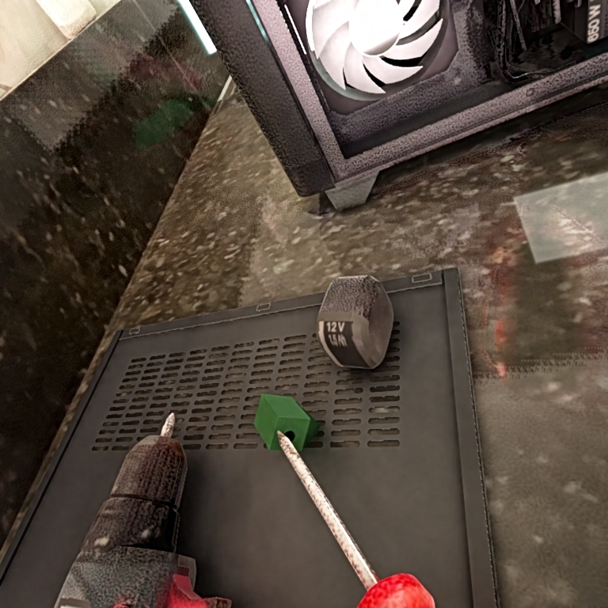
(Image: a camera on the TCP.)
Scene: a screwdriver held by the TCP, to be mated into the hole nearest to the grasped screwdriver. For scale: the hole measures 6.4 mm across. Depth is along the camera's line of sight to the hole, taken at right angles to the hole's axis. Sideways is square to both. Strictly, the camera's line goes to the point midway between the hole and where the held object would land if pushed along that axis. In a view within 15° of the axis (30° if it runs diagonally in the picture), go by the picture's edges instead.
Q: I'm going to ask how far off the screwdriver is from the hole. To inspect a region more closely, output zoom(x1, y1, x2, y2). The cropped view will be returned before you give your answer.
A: zoom(230, 370, 330, 470)
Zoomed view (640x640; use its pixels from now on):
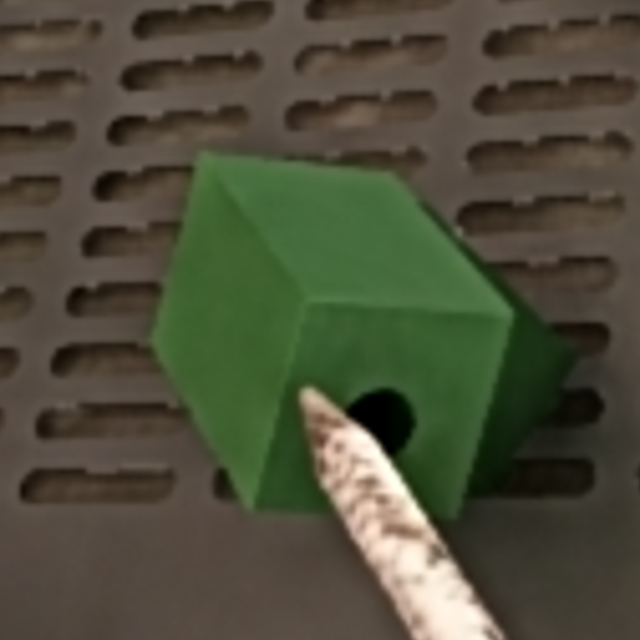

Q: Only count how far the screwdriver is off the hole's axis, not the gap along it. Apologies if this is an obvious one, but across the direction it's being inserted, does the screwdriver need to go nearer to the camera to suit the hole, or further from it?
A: further

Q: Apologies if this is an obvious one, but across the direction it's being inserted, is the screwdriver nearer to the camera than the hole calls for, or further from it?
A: nearer

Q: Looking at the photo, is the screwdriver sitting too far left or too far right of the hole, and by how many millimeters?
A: Too far left, 3.0 mm

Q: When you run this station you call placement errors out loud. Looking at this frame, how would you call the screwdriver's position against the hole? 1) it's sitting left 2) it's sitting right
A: 1

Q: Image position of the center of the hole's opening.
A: x=376, y=426

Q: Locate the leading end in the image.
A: x=306, y=395

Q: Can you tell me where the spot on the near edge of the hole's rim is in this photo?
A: x=357, y=398

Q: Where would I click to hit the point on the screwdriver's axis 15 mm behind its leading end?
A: x=377, y=510

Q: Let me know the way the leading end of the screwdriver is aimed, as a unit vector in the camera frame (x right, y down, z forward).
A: [-0.39, -0.27, 0.88]

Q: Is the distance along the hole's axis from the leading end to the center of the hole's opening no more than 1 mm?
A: No

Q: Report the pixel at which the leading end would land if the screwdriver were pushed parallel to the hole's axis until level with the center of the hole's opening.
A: x=289, y=368

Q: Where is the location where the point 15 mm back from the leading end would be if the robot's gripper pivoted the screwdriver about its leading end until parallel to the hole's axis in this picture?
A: x=376, y=497
